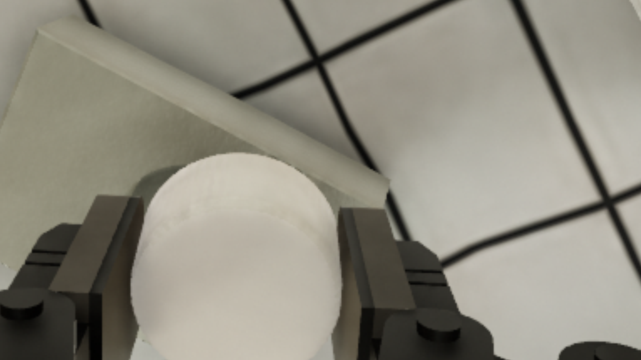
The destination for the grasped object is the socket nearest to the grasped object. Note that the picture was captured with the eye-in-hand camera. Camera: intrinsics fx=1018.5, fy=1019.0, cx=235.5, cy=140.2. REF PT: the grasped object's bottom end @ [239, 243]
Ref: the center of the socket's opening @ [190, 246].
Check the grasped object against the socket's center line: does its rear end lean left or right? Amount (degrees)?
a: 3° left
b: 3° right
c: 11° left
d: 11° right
d
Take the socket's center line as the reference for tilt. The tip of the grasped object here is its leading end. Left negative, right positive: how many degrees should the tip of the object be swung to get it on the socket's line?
11°
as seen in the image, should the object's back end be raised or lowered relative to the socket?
it should be raised.
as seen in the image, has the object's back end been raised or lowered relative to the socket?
it's been lowered.
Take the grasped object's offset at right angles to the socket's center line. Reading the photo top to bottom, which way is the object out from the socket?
Toward the top
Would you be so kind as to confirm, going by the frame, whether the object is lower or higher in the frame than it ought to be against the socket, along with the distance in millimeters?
Higher, 12.4 mm
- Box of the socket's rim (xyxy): [111, 165, 273, 323]
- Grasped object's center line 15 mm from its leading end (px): [236, 291]
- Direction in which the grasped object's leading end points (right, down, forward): [0.04, -0.37, 0.93]
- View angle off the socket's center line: 26°
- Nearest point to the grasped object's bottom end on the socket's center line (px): [146, 305]
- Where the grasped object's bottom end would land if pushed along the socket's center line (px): [273, 190]
